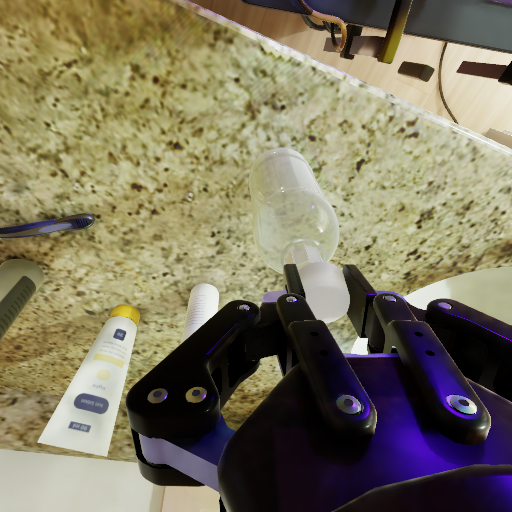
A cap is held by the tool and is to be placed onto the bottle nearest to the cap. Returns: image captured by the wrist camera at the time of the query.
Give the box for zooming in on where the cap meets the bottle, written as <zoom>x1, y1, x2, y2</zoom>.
<zoom>270, 230, 370, 330</zoom>
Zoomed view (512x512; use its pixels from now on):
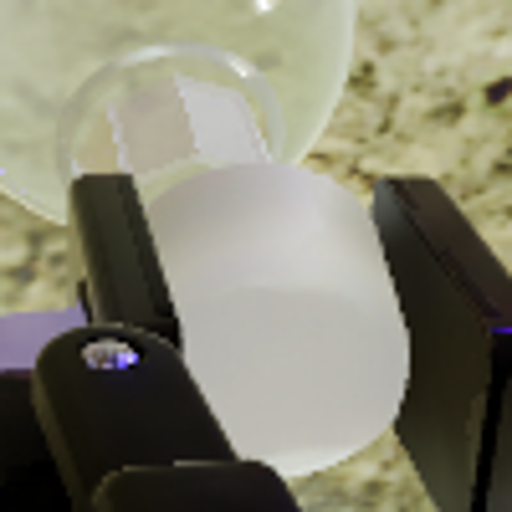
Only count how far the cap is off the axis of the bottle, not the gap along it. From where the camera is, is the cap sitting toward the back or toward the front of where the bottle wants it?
front
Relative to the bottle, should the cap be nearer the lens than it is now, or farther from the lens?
Farther
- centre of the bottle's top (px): [195, 234]
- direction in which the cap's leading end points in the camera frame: [0.02, -0.58, 0.81]
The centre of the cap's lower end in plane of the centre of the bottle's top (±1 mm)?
no
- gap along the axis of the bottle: 9.9 mm
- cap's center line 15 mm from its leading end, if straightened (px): [278, 362]
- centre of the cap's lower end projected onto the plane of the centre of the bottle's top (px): [227, 209]
